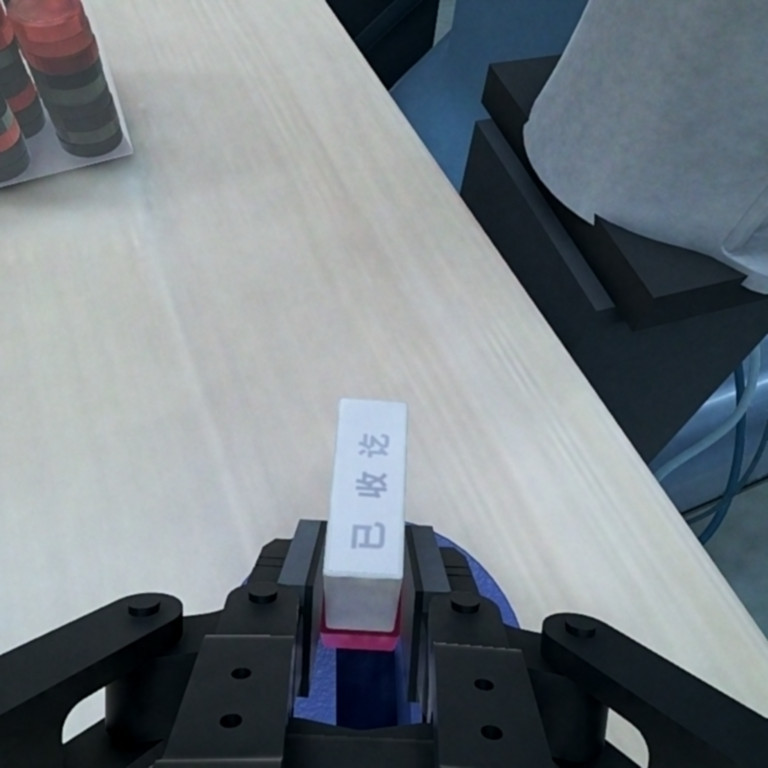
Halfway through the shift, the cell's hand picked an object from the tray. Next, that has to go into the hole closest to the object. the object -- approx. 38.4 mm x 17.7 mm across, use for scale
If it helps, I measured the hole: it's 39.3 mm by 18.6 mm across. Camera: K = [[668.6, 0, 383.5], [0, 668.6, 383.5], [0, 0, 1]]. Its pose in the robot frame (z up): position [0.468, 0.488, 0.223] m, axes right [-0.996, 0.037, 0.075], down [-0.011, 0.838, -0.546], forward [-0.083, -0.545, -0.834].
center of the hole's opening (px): (372,669)
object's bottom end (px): (363,570)
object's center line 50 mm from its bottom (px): (367,509)
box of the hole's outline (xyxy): [335, 591, 413, 758]
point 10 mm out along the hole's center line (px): (375,661)
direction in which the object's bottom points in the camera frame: [-0.04, 0.48, 0.87]
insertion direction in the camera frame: [-0.08, 0.55, 0.83]
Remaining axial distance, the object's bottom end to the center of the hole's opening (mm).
Hard to tell when looking along the axis: probably 0 to 14 mm. A look from the side would settle it.
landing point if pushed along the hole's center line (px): (361,582)
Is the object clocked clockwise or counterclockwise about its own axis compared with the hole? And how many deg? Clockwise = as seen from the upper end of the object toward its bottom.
clockwise, 4.5°
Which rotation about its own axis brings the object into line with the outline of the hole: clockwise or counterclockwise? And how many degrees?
counterclockwise, 4.5°
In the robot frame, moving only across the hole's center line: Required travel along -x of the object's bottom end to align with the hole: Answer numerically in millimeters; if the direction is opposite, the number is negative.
2.4
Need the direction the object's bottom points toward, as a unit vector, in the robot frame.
[-0.04, -0.07, -1.00]
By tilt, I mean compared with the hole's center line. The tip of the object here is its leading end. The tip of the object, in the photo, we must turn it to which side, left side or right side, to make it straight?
left
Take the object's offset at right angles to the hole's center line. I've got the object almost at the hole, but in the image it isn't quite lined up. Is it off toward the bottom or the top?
top
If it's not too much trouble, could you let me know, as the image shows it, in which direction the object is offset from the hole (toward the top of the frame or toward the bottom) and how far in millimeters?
Toward the top of the frame, 22.1 mm
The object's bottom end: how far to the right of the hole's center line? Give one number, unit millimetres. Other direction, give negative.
-3.2
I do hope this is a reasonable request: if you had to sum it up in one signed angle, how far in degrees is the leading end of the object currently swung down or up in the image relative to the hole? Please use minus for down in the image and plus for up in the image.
+4.2°
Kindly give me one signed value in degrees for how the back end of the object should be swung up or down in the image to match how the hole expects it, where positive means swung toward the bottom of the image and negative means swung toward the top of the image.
-4.2°
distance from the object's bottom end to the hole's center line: 22.3 mm
